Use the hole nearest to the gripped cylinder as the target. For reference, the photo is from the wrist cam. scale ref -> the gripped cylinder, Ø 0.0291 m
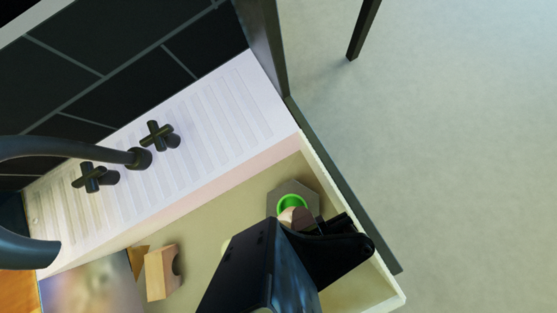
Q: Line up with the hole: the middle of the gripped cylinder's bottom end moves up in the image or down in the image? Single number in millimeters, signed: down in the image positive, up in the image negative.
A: -10.0

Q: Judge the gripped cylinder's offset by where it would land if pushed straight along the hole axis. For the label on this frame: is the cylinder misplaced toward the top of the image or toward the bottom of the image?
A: Bottom

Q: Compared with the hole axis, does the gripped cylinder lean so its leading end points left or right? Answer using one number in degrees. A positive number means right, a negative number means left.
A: +1

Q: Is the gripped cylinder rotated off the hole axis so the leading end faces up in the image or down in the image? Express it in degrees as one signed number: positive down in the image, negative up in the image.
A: +1

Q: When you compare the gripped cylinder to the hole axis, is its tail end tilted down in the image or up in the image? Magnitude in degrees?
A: 1° up
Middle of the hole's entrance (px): (292,209)
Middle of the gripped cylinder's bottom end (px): (292,218)
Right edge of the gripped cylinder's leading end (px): (304,218)
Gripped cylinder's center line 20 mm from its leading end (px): (291,221)
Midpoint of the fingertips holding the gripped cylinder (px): (283,222)
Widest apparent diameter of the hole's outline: 28 px
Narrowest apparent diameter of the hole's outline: 26 px
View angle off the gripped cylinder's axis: 11°
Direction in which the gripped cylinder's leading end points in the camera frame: [0.18, 0.18, 0.97]
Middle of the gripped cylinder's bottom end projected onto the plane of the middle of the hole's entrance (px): (293,217)
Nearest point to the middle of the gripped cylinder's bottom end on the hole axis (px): (291,210)
